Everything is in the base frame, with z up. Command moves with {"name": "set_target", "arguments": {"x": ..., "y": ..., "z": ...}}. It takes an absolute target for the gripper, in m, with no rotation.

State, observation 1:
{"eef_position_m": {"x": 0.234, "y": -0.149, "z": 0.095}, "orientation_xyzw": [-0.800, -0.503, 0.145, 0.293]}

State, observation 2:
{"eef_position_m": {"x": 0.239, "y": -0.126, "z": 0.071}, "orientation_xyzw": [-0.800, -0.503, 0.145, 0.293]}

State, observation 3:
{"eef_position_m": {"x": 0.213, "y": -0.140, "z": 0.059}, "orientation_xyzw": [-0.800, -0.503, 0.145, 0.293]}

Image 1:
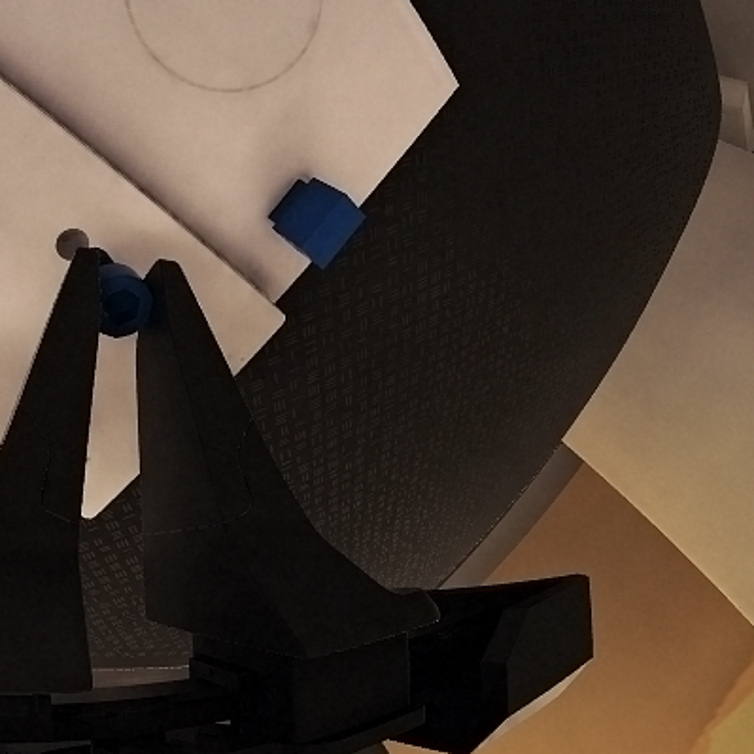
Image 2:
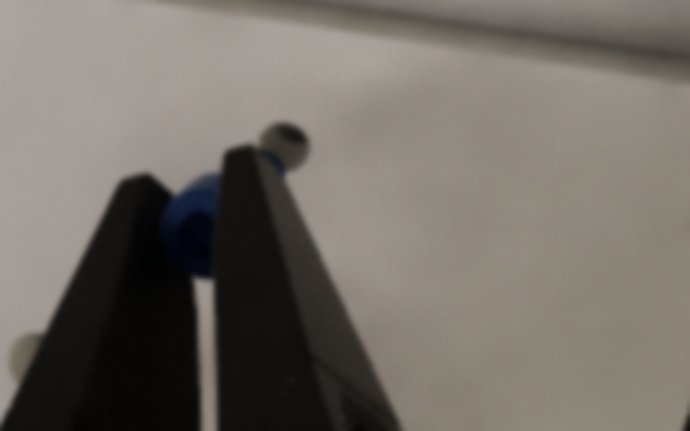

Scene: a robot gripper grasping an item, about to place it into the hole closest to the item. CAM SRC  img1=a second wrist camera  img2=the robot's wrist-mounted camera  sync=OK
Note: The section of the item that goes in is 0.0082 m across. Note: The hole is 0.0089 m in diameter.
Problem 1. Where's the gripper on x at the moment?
0.213 m
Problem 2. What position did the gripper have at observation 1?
{"x": 0.234, "y": -0.149, "z": 0.095}
